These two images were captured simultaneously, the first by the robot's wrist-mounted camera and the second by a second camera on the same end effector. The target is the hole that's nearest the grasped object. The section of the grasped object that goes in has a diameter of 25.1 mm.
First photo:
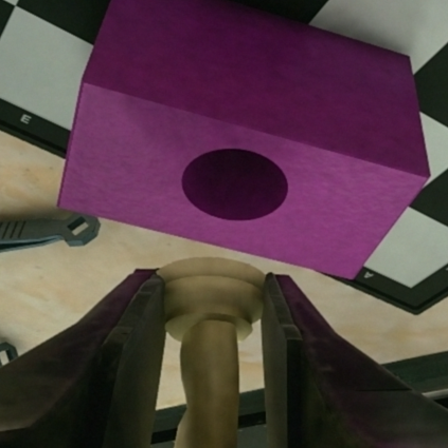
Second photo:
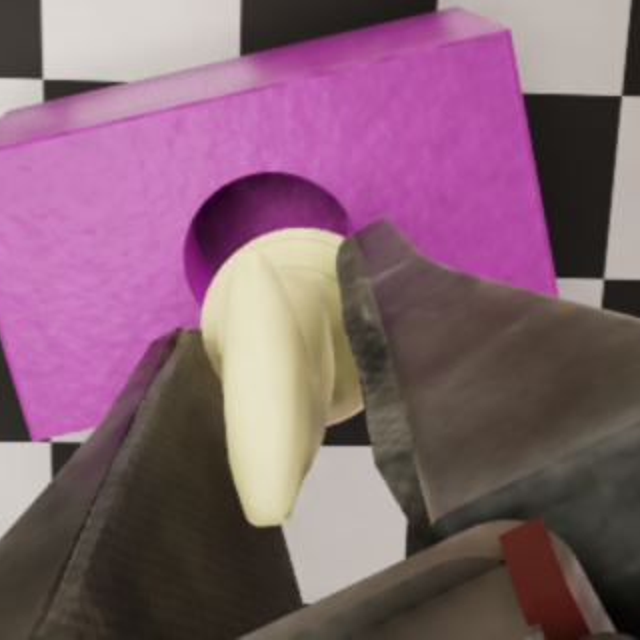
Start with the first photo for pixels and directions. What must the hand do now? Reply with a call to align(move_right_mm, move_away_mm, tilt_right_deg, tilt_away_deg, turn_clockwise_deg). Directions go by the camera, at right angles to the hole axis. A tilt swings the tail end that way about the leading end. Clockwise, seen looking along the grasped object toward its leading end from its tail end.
align(3.0, 2.1, -4, -11, 0)

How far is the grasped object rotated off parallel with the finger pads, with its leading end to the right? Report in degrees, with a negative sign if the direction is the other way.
0
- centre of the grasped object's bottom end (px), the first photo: (210, 280)
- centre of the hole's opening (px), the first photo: (234, 186)
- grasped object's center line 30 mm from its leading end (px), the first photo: (204, 428)
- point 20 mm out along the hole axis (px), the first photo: (228, 251)
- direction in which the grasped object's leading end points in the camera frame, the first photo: [0.01, -0.82, 0.57]
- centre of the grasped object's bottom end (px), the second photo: (303, 325)
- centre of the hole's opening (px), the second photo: (271, 258)
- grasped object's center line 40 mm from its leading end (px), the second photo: (256, 404)
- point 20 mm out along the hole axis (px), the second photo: (273, 298)
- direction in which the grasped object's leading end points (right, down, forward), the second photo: [0.10, -0.12, 0.99]
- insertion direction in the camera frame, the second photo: [-0.05, -0.25, 0.97]
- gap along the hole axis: 29.9 mm
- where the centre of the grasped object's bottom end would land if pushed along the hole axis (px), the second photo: (296, 262)
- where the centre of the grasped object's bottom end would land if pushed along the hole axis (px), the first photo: (223, 179)

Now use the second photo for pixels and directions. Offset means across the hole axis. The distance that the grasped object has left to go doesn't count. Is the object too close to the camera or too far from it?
Too far

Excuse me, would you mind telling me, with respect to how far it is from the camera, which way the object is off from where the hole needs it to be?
Too far from the camera
